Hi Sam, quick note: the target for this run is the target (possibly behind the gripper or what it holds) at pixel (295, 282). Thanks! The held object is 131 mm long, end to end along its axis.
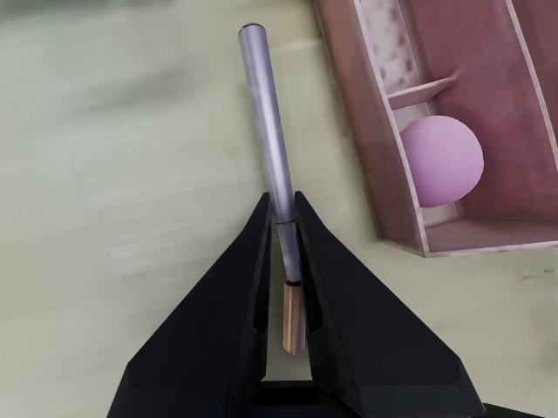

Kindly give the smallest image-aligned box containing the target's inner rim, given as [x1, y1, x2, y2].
[286, 279, 304, 286]
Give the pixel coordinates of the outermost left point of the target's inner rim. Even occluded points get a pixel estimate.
(285,282)
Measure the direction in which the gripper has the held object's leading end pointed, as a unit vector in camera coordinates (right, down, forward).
[0.18, 0.96, 0.20]
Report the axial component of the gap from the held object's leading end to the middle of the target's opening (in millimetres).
2.9 mm
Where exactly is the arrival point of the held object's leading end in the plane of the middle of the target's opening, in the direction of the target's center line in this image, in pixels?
(295,281)
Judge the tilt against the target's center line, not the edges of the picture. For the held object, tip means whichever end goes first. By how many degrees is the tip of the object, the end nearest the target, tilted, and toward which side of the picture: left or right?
10° to the right
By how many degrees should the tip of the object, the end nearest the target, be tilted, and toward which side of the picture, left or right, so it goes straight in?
10° to the left
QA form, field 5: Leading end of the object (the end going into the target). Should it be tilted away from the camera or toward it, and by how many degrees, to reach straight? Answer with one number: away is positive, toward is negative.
-13°
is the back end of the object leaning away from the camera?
no
